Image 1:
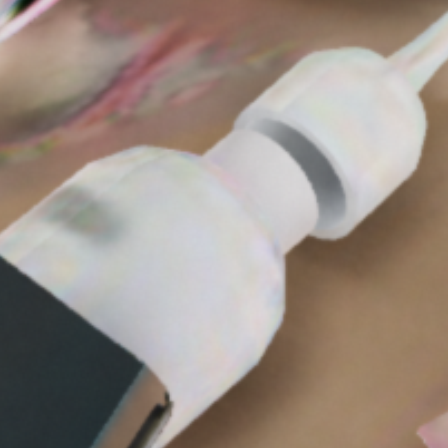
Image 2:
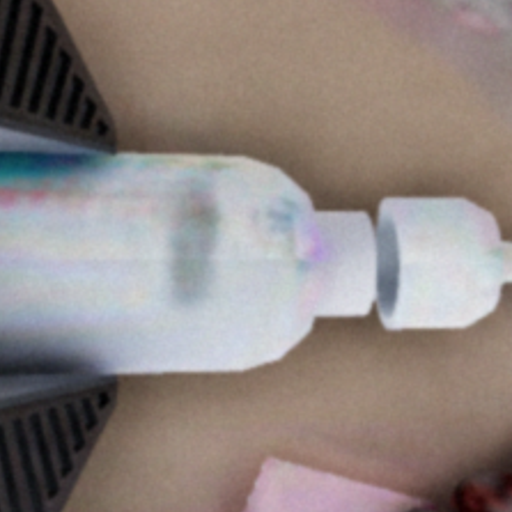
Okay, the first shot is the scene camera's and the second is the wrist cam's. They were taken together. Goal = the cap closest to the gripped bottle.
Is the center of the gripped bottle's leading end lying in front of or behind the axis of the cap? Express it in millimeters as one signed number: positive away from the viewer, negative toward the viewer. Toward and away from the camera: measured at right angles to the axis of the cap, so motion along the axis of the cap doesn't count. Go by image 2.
-2

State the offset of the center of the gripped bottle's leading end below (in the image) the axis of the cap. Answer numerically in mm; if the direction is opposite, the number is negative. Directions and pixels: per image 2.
0

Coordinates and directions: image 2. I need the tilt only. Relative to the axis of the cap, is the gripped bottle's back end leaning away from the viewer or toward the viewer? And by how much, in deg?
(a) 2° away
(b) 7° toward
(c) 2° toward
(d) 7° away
c

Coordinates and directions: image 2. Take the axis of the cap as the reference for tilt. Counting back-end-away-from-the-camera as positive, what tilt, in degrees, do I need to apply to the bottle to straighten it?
2 degrees

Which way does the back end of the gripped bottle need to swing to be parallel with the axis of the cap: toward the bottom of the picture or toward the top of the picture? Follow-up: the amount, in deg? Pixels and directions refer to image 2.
1° down

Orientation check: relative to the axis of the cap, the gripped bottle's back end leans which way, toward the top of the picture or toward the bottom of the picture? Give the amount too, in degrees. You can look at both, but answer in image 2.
1° up
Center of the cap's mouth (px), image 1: (293, 174)
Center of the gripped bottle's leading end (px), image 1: (269, 183)
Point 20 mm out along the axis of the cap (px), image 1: (183, 274)
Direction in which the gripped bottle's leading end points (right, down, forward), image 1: [0.72, -0.61, 0.33]
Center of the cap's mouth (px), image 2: (386, 263)
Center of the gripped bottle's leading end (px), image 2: (363, 263)
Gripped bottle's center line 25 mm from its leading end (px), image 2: (192, 263)
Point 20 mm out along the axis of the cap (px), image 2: (253, 265)
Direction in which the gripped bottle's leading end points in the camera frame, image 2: [0.93, -0.02, 0.37]
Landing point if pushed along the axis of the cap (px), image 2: (389, 263)
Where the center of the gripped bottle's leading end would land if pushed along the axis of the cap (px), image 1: (290, 164)
